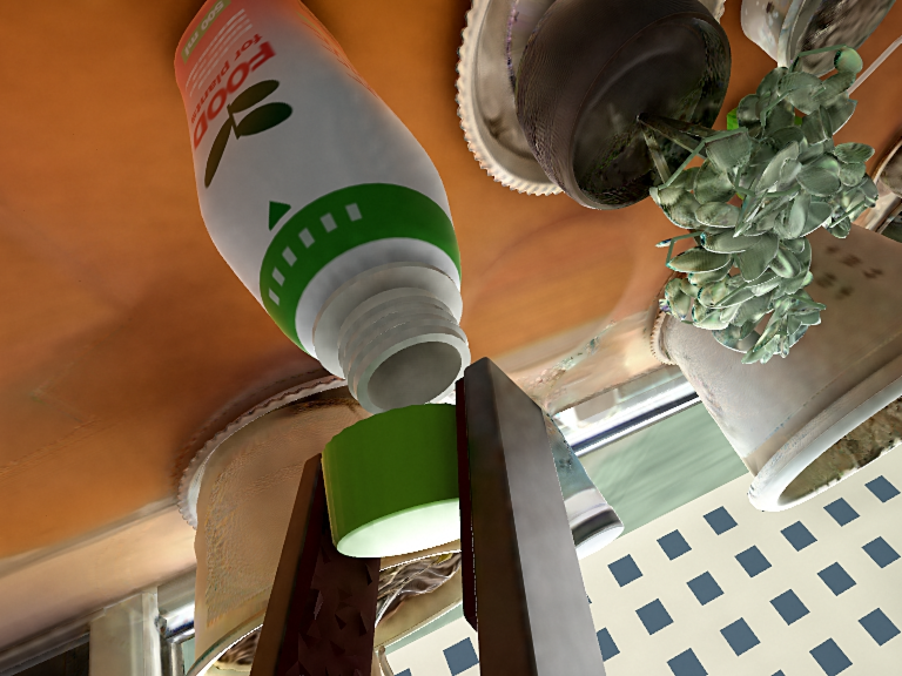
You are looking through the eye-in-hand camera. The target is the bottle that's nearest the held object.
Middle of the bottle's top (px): [415, 377]
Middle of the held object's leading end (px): [406, 444]
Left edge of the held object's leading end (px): [325, 466]
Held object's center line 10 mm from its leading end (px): [416, 495]
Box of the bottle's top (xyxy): [357, 333, 470, 416]
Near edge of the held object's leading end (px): [385, 410]
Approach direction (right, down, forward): [-0.40, -0.68, 0.61]
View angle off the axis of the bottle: 55°
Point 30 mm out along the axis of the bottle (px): [479, 508]
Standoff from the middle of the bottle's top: 12 mm
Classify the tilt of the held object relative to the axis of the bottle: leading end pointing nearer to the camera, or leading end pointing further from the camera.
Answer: Nearer
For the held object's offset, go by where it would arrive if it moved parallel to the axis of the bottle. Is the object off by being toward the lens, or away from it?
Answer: Away from the lens, 2 mm.
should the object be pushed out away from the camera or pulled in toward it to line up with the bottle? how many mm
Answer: pulled in toward the camera, 2 mm
